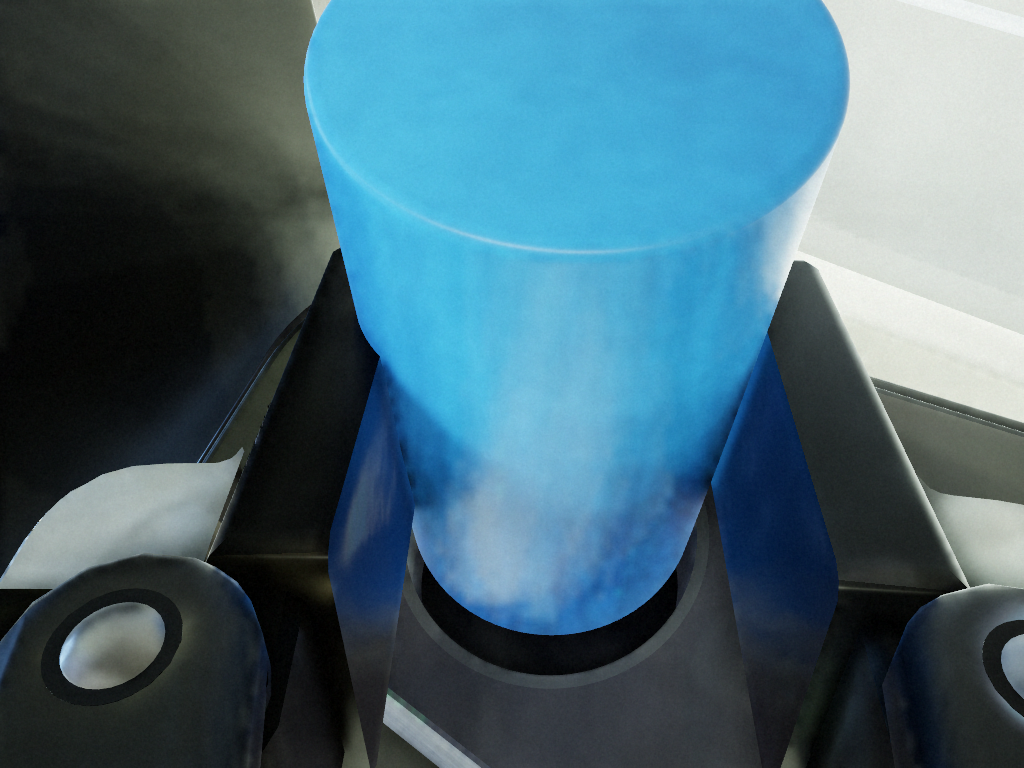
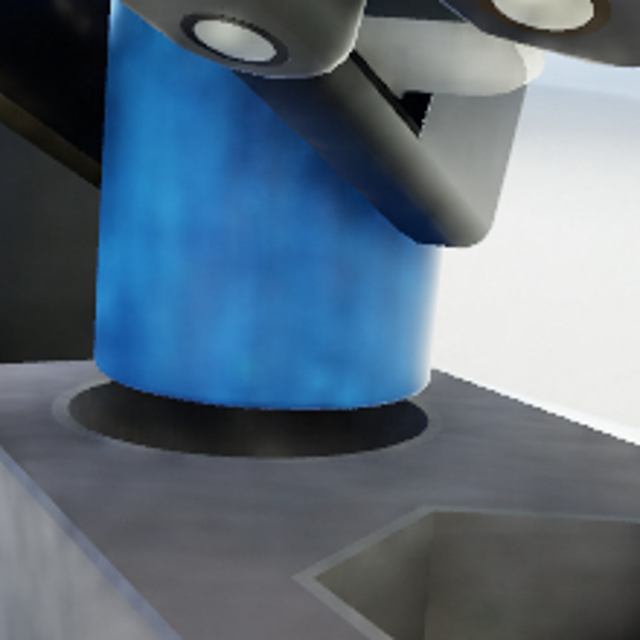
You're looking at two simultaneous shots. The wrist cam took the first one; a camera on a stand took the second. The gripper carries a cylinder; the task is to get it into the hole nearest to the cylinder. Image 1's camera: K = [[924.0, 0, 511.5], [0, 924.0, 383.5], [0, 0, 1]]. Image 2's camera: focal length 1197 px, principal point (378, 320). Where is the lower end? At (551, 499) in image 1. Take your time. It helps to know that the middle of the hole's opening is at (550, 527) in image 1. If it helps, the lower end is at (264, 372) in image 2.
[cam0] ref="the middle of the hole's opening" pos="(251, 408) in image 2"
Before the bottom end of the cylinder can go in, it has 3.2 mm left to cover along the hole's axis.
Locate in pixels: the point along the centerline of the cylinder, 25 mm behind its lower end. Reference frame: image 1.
(557, 381)
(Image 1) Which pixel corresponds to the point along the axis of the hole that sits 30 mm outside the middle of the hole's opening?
(555, 392)
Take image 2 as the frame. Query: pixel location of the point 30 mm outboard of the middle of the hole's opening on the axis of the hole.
(268, 84)
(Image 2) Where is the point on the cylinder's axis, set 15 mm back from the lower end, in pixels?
(274, 214)
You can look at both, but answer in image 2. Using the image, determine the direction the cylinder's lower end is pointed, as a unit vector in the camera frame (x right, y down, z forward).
[-0.08, 0.98, 0.16]
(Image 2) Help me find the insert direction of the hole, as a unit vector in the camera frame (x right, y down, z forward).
[-0.07, 0.98, 0.16]
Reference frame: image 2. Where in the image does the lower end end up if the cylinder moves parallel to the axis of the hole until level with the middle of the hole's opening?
(262, 404)
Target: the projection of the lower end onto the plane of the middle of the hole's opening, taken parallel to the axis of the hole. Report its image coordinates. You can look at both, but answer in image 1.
(551, 510)
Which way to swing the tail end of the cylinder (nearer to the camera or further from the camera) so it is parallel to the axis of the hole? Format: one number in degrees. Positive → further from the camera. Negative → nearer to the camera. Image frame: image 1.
-1
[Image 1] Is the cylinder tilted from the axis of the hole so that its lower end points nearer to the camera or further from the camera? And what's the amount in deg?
1° nearer
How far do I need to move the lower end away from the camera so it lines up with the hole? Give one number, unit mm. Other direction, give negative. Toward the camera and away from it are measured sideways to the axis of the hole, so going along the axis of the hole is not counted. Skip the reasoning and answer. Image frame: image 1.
-2
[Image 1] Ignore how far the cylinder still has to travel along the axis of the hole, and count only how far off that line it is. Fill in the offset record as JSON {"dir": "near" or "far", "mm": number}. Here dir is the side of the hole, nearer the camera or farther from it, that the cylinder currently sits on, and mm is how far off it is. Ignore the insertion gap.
{"dir": "far", "mm": 2}
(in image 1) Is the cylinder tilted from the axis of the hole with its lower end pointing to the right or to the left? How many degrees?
1° left
